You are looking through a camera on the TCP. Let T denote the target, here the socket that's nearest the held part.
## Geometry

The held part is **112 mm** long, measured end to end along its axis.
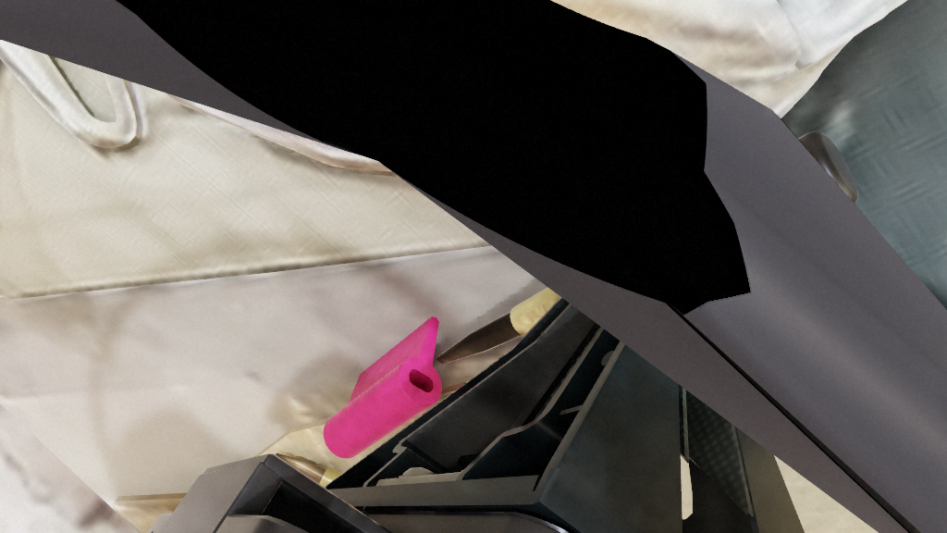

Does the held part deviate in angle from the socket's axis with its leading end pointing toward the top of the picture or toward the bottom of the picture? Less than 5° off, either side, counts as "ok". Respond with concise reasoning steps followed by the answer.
Leading end at [440, 360]
50 mm back along its center line: [574, 293]
If it were straight, that would be at [562, 272]
The difference has a component of 24.9 px toward the bottom of the picture
At about 4.21 px/mm, that's 24.9 / 4.21 = 5.9 mm
Its tail end leans asin(5.9 / 50) = 7° that way, so its leading end points toward the top of the picture
Answer: Up

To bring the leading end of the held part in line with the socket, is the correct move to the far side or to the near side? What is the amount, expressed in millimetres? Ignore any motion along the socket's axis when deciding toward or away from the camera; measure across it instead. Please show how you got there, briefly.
Leading end at [440, 360], socket at [421, 380]
Gap along the axis ≈ 6.3 mm
Pushed straight in, it lands at [427, 369]
Its miss has a component of 11.4 px to the far side
Scale that way ≈ 2.52 px/mm
Offset = 11.4 / 2.52 = 4.5 mm
Answer: 4.5 mm to the near side
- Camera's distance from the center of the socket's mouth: 19.1 cm
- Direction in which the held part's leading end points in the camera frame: [-0.67, 0.41, 0.62]
